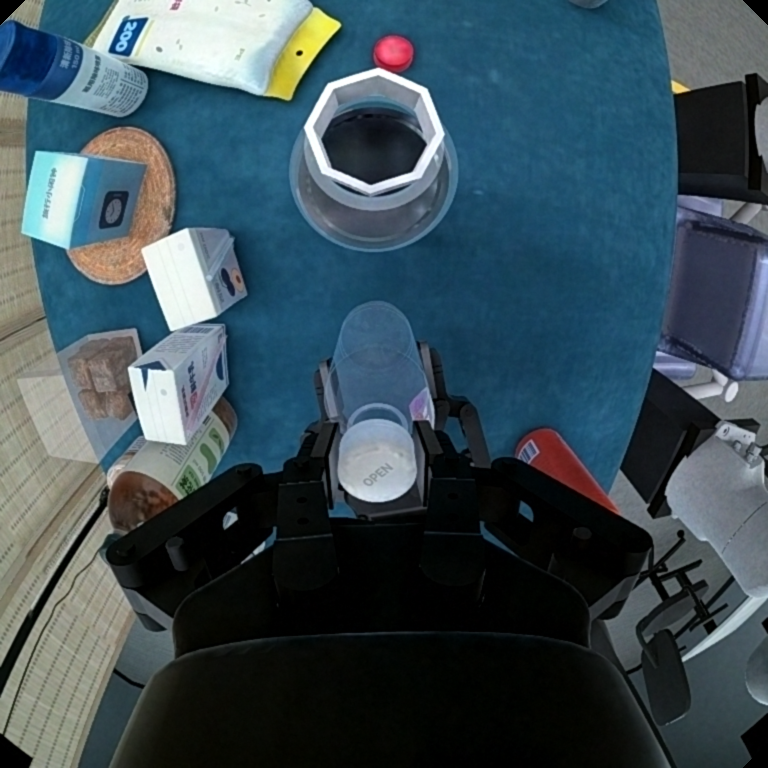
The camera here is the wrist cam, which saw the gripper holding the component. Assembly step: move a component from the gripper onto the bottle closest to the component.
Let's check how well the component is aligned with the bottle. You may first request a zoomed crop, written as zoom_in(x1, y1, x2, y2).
zoom_in(320, 380, 460, 520)
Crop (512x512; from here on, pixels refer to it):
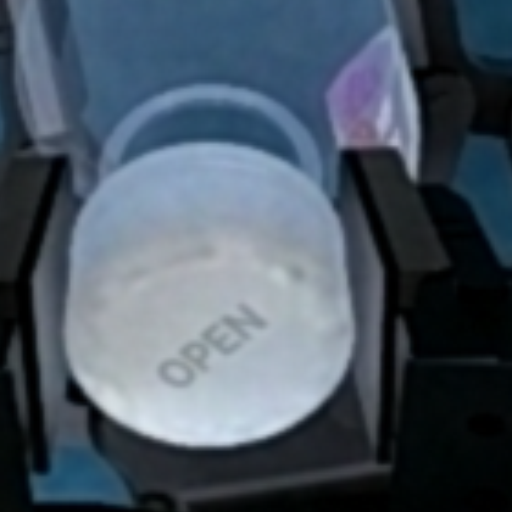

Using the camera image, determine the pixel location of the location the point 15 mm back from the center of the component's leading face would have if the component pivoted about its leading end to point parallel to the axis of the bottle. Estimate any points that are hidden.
(209, 337)

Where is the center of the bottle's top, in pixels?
(211, 188)

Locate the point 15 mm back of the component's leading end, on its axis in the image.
(209, 336)

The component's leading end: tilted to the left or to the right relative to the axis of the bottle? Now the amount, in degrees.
0 deg

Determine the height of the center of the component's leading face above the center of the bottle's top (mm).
18.8 mm

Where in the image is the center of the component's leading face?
(207, 258)

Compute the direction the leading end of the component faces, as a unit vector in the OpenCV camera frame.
[-0.02, -0.43, 0.90]

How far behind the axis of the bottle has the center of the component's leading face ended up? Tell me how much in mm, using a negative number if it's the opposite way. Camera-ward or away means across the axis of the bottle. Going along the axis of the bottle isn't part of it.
-2.4

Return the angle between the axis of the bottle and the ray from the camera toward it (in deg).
34 deg

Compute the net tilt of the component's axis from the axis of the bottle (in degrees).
1 deg
